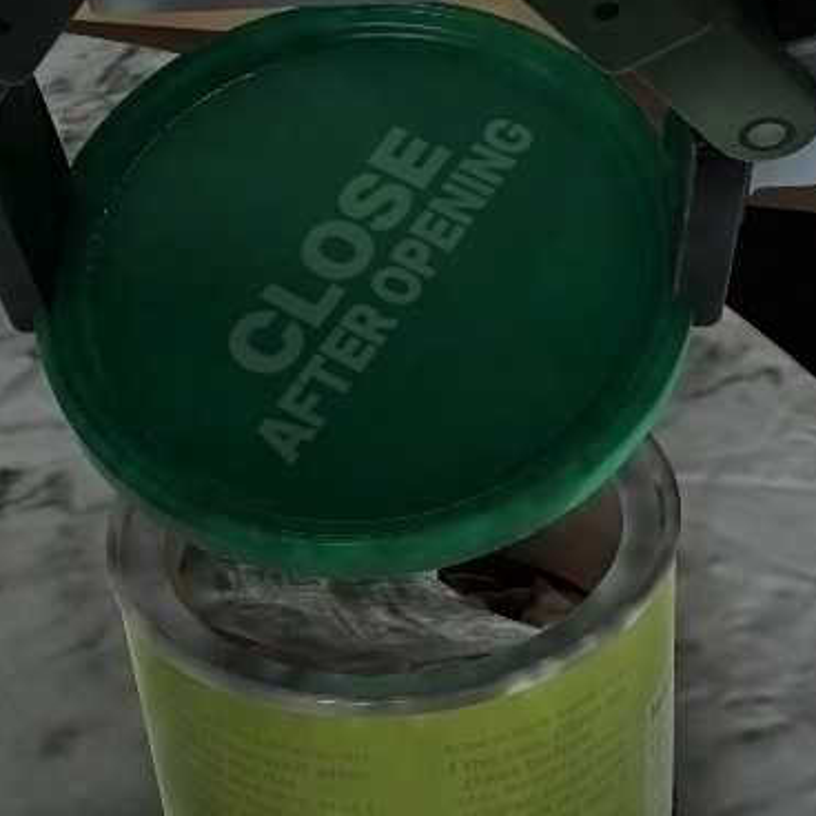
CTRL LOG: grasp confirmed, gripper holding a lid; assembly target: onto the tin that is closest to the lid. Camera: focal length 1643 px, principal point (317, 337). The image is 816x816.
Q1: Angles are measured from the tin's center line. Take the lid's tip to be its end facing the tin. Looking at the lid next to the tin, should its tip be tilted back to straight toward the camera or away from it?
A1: Its tip should be tilted back toward the camera.
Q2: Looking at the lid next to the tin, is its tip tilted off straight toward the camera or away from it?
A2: Its tip is tilted off away from the camera.
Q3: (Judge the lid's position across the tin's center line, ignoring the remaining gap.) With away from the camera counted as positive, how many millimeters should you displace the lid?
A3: 3.9 mm
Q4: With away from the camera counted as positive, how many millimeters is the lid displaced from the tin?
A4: -3.9 mm
